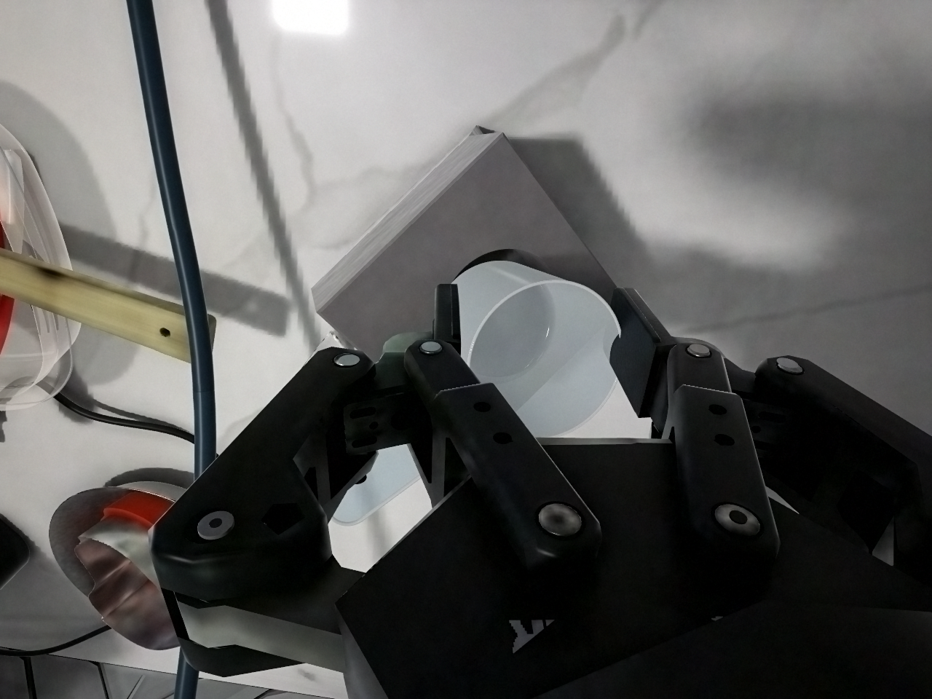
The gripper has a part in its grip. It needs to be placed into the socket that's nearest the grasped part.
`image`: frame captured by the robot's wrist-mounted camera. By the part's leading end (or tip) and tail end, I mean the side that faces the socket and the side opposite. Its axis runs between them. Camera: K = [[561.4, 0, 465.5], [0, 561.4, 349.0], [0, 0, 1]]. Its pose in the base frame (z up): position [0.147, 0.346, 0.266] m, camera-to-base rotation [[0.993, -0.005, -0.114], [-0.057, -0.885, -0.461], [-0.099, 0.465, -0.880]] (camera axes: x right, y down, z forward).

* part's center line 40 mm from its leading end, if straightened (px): (540, 359)
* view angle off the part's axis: 23.6 degrees
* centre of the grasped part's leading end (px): (494, 322)
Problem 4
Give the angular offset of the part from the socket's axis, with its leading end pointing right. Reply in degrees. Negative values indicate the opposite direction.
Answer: 1.4
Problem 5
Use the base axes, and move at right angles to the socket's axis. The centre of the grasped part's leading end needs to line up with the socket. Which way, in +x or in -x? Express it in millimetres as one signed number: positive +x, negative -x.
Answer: 4.4
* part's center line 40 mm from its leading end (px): (537, 355)
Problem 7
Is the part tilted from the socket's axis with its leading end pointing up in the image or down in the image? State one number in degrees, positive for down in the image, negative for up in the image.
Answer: 1.5
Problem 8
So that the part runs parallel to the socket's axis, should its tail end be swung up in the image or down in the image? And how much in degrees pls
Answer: down, 1.5 degrees
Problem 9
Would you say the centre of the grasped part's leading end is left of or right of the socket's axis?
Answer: left
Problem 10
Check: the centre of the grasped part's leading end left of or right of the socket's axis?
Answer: left
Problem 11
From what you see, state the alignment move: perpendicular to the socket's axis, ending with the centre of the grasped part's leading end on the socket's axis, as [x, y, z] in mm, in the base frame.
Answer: [4.4, 1.6, -2.1]
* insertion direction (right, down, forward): [-0.30, -0.31, 0.90]
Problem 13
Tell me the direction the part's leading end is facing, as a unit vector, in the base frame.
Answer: [-0.37, -0.16, -0.91]
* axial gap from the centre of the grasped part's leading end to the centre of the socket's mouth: 1.4 mm
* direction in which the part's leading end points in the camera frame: [-0.27, -0.29, 0.92]
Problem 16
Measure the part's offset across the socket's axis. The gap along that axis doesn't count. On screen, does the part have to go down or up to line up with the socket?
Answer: Up
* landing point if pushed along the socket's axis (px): (492, 321)
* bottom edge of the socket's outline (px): (503, 376)
